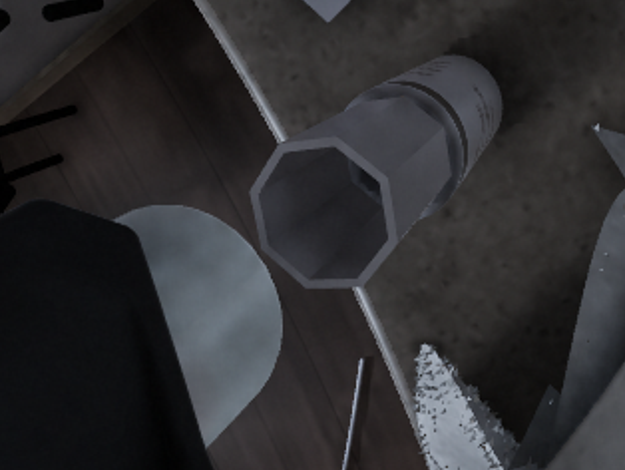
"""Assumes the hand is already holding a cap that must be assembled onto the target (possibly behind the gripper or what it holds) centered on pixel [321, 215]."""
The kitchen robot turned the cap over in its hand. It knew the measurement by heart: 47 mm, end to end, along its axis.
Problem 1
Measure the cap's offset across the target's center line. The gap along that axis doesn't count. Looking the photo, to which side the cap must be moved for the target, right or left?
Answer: Right
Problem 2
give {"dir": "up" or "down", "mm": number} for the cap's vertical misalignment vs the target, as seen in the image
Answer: {"dir": "down", "mm": 9.6}
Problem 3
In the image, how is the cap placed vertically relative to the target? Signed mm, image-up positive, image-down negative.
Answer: -9.6 mm
